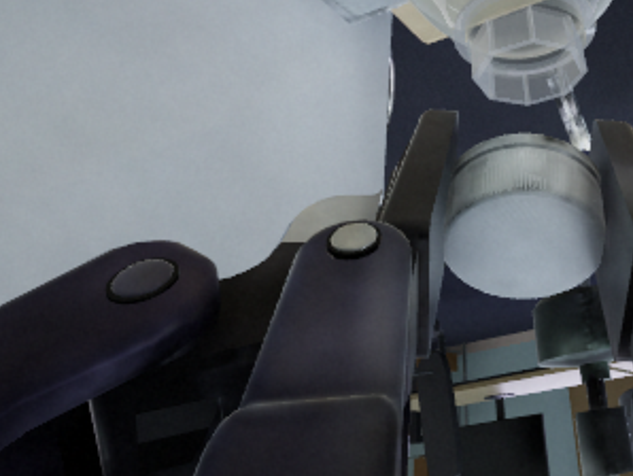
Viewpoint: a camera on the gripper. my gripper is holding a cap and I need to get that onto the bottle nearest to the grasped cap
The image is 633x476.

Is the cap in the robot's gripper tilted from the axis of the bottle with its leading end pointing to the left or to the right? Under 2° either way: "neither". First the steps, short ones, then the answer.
Leading end at [524, 194]
10 mm back along its center line: [524, 239]
If it were straight, that would be at [530, 249]
The difference has a component of 4.3 px to the left
At about 6.0 px/mm, that's 4.3 / 6.0 = 0.7 mm
Its back end leans asin(0.7 / 10) = 4° that way, so its leading end points to the right
Final answer: Right

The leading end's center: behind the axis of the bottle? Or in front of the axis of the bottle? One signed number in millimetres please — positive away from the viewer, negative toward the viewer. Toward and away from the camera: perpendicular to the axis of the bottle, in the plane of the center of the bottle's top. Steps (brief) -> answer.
Leading end at [524, 194], bottle at [530, 74]
Gap along the axis ≈ 23.9 mm
Pushed straight on, it lands at [512, 84]
Its miss has a component of 7.6 px away from the viewer
Scale that way ≈ 2.76 px/mm
Offset = 7.6 / 2.76 = 2.8 mm
Final answer: 2.8

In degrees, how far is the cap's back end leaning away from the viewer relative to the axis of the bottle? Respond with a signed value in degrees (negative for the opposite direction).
-22
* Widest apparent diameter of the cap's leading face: 159 px
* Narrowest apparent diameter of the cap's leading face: 114 px
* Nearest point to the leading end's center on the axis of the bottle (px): [545, 185]
